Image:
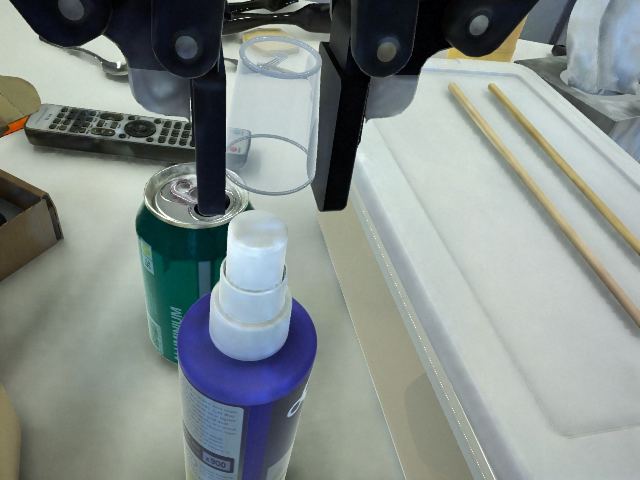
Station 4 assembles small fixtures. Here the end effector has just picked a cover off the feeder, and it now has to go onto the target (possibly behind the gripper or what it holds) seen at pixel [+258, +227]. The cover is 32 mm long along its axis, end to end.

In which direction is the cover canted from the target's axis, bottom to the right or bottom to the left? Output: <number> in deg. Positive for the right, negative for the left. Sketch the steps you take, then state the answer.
Bottom at [268, 164]
30 mm back along its center line: [280, 60]
If it were straight, that would be at [279, 56]
The difference has a component of 1.7 px to the right
At about 4.4 px/mm, that's 1.7 / 4.4 = 0.4 mm
Its rear end leans asin(0.4 / 30) = 1° that way, so its bottom points to the left
So: -1
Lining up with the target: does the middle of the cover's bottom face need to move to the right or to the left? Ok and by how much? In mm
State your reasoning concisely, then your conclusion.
Bottom at [268, 164], target at [258, 227]
Gap along the axis ≈ 20.1 mm
Pushed straight on, it lands at [263, 220]
Its miss has a component of 4.3 px to the right
Scale that way ≈ 3.42 px/mm
Offset = 4.3 / 3.42 = 1.3 mm
So: Left, 1.3 mm
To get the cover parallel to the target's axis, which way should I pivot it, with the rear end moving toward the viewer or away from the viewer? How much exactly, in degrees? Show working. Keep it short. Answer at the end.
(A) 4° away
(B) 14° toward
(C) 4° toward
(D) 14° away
If it were straight, the cover would be seen about 56° from end-on
It's seen about 52° from end-on
Its rear end leans 56 - 52 = 4° toward the viewer, so its bottom points away from the viewer
So: A
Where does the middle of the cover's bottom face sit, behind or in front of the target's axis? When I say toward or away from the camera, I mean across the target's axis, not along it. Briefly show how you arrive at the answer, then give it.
Bottom at [268, 164], target at [258, 227]
Gap along the axis ≈ 20.1 mm
Pushed straight on, it lands at [263, 220]
Its miss has a component of 7.4 px away from the viewer
Scale that way ≈ 2.22 px/mm
Offset = 7.4 / 2.22 = 3.3 mm
So: Behind
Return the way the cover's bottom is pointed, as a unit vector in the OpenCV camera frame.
[-0.16, 0.68, 0.71]
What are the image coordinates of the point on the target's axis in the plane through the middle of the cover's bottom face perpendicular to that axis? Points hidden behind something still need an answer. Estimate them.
[263, 171]
